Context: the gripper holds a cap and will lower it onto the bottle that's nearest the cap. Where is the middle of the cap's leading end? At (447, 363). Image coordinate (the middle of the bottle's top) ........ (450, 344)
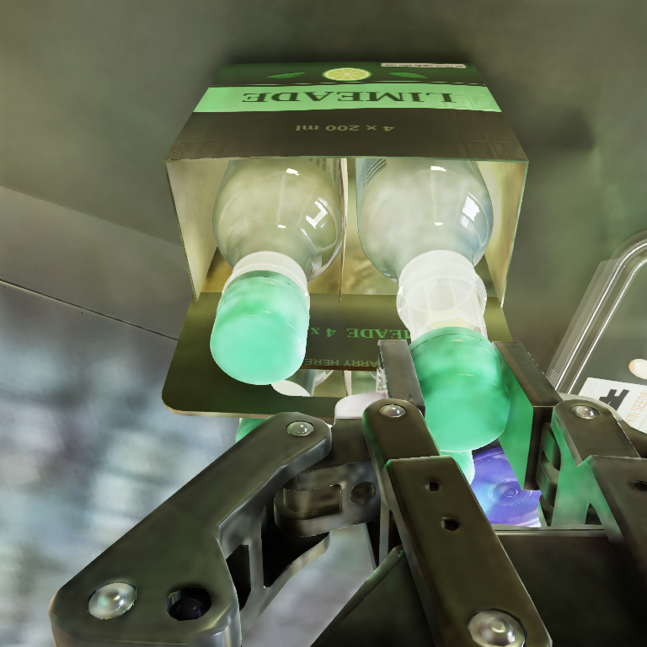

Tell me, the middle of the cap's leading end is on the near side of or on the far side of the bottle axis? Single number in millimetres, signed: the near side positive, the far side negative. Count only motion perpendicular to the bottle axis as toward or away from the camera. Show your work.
Leading end at (447, 363), bottle at (450, 344)
Gap along the axis ≈ 2.1 mm
Pushed straight on, it lands at (446, 358)
Its miss has a component of 13.2 px to the far side
Scale that way ≈ 2.83 px/mm
Offset = 13.2 / 2.83 = 4.7 mm
So: -4.7

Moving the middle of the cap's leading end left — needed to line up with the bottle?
No

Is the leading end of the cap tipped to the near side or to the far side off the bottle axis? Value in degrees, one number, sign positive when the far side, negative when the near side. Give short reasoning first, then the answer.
If it were straight, the cap would be seen about 42° from end-on
It's seen about 41° from end-on
Its rear end leans 42 - 41 = 1° to the near side, so its leading end points to the far side
So: 1

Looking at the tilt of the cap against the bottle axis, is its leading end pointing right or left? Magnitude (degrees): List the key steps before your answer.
Leading end at (447, 363)
20 mm back along its center line: (459, 416)
If it were straight, that would be at (458, 417)
The difference has a component of 1.5 px right
At about 4.19 px/mm, that's 1.5 / 4.19 = 0.4 mm
Its rear end leans asin(0.4 / 20) = 1° that way, so its leading end points left
So: Left, 1°

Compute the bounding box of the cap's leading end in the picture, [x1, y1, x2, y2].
[400, 325, 495, 398]

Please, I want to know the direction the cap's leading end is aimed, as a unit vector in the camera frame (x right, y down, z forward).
[0.02, -0.59, 0.81]
